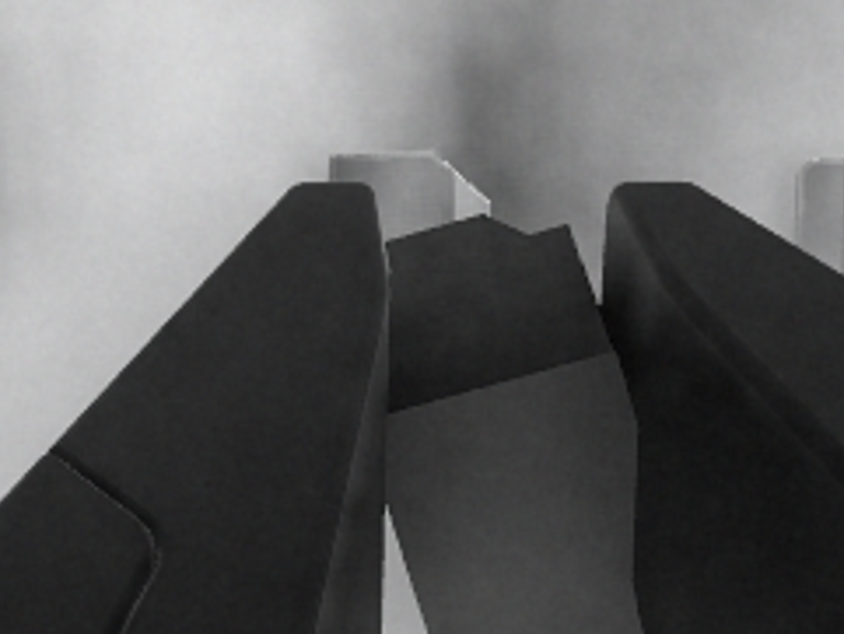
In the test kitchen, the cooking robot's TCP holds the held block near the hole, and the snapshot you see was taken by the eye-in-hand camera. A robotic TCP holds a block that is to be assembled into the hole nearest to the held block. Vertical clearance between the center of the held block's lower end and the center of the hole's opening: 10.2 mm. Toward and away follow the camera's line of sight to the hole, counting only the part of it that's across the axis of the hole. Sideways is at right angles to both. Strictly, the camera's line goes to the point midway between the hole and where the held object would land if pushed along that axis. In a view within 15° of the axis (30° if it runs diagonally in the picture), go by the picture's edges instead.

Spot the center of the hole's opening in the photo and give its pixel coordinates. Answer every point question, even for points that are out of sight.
(405, 292)
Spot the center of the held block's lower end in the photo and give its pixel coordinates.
(490, 349)
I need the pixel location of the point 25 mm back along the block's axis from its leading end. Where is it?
(544, 573)
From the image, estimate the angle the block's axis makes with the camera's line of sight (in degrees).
25°
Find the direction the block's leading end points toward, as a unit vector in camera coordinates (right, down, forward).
[0.01, -0.24, 0.97]
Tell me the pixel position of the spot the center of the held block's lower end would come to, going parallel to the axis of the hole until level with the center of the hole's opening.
(455, 288)
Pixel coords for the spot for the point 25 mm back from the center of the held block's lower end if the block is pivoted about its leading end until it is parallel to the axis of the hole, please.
(603, 550)
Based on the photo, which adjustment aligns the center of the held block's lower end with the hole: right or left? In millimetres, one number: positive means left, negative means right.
+2.9
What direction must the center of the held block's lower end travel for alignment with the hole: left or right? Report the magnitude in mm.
Left, 2.9 mm
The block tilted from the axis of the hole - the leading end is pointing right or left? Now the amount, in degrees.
Right, 7°
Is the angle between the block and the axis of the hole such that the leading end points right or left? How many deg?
Right, 7°
